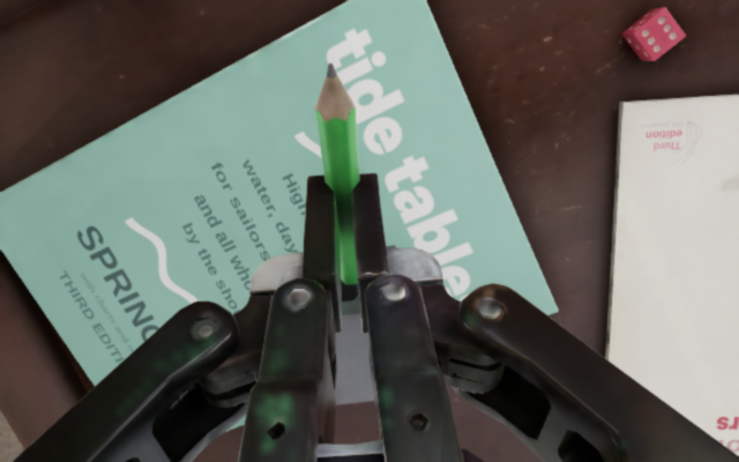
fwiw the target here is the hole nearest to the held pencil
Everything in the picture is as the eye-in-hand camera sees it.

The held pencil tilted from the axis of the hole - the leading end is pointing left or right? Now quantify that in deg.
left, 2°
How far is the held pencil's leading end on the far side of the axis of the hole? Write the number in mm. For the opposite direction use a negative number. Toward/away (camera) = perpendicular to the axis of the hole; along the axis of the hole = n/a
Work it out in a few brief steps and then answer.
Leading end at (351, 274), hole at (344, 289)
Gap along the axis ≈ 4.4 mm
Pushed straight in, it lands at (353, 283)
Its miss has a component of 3.6 px to the far side
Scale that way ≈ 2.02 px/mm
Offset = 3.6 / 2.02 = 1.8 mm
Answer: 1.8
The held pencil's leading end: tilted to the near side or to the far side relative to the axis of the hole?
far side
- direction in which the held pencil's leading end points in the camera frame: [0.02, 0.54, 0.84]
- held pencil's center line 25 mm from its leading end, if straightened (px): (340, 214)
